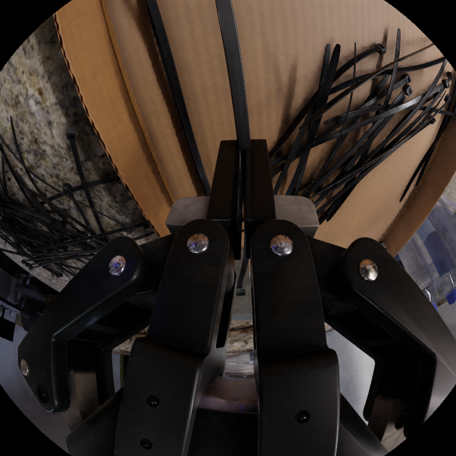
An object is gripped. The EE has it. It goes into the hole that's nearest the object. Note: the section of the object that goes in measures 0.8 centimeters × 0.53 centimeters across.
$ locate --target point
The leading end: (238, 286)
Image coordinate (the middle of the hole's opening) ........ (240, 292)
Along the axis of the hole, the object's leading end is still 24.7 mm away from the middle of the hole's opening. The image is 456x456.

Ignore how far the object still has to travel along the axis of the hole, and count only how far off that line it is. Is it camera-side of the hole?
Yes.
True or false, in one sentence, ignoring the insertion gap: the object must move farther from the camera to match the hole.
True, it must move farther from the camera.
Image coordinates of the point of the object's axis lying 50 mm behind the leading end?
(236, 261)
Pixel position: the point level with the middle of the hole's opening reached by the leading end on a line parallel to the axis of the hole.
(238, 294)
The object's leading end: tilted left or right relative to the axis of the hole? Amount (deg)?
0°
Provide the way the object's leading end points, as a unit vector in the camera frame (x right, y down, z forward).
[0.07, 0.62, 0.78]
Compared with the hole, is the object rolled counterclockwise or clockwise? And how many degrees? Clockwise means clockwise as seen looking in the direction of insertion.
Unclear from this view: probably between 7° clockwise and 26° counterclockwise. A closer look or another angle would help.
